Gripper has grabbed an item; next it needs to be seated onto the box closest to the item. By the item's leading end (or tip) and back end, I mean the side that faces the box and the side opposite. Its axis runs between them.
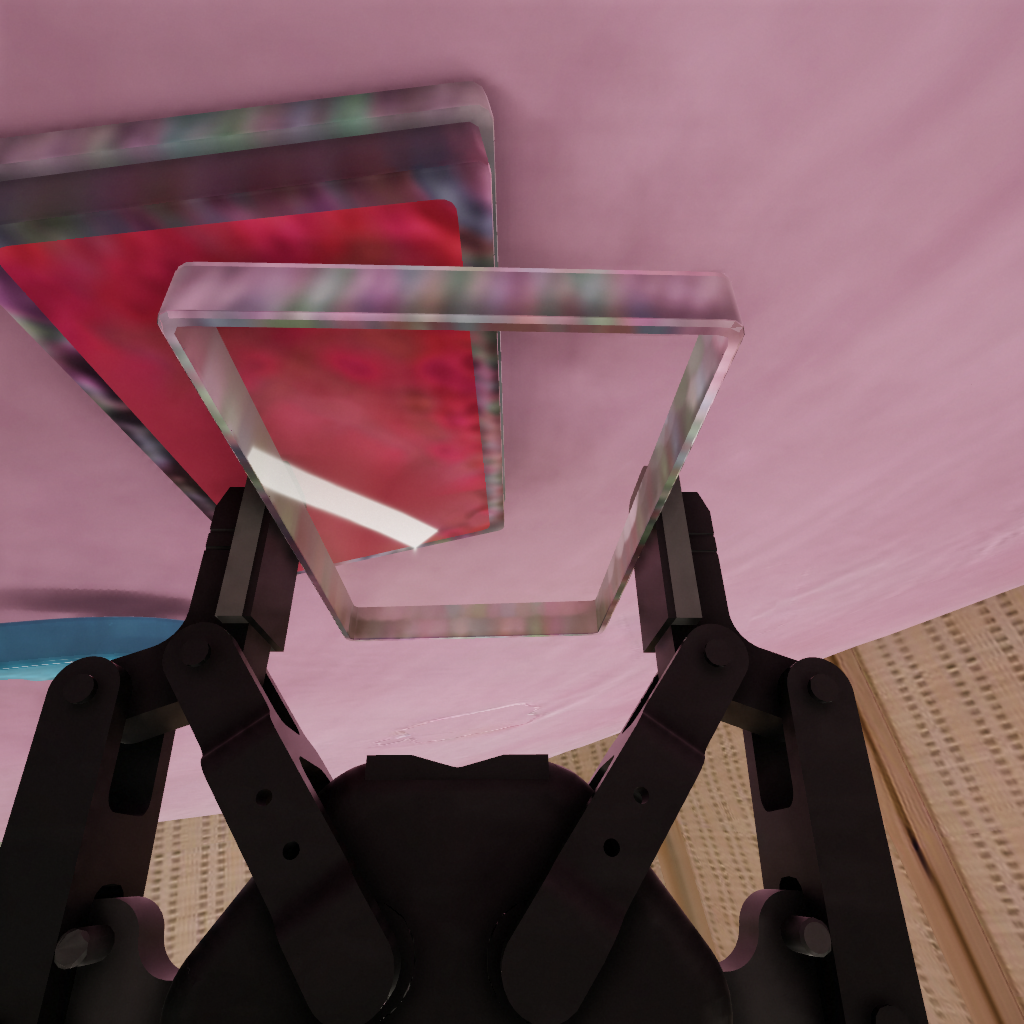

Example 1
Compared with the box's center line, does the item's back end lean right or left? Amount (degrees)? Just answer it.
Left, 11 deg

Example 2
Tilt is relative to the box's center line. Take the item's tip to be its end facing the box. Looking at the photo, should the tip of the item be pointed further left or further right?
It should be pointed further left.

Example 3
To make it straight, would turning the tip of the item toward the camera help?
Yes

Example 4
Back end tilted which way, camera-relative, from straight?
Toward the camera.

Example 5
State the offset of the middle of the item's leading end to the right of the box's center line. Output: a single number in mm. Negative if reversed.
27.7

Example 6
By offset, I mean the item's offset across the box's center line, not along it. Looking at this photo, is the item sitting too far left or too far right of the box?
It's sitting too far right.

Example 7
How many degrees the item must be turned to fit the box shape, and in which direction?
3° counterclockwise

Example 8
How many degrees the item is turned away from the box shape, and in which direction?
3° clockwise

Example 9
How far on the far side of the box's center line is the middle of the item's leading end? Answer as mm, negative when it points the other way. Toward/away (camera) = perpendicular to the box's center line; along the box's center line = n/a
7.0

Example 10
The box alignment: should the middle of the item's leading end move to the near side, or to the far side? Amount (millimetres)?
Near side, 7.0 mm

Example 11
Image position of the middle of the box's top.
(337, 447)

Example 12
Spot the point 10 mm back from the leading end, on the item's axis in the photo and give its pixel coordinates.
(469, 542)

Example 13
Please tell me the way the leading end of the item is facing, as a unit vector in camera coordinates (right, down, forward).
[-0.01, -0.86, 0.51]

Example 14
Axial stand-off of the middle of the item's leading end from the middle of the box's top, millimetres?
14.7 mm

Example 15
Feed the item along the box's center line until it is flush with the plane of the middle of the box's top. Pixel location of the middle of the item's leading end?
(460, 451)

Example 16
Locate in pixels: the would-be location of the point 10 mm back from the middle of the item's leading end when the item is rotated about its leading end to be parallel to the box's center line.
(477, 542)

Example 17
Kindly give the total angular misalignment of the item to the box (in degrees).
11 deg
